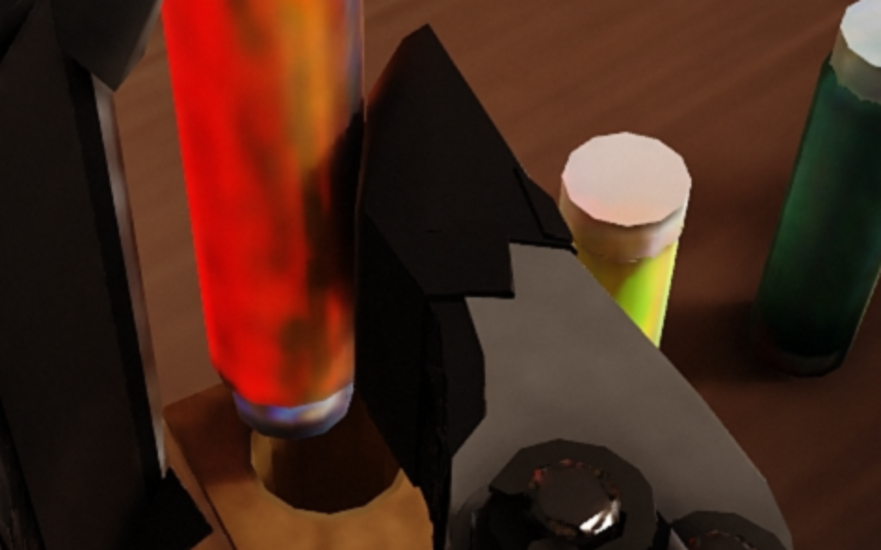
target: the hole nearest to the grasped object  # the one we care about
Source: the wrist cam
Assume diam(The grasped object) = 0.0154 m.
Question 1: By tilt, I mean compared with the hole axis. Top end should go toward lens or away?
toward

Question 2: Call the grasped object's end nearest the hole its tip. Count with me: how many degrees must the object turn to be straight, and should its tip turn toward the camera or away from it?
5 degrees, away from the camera.

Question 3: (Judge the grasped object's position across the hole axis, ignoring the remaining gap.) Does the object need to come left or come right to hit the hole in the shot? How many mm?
Right, 3.3 mm

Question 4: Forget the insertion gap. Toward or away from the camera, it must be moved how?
Toward the camera

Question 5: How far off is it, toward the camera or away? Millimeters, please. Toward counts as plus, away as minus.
-2.8 mm
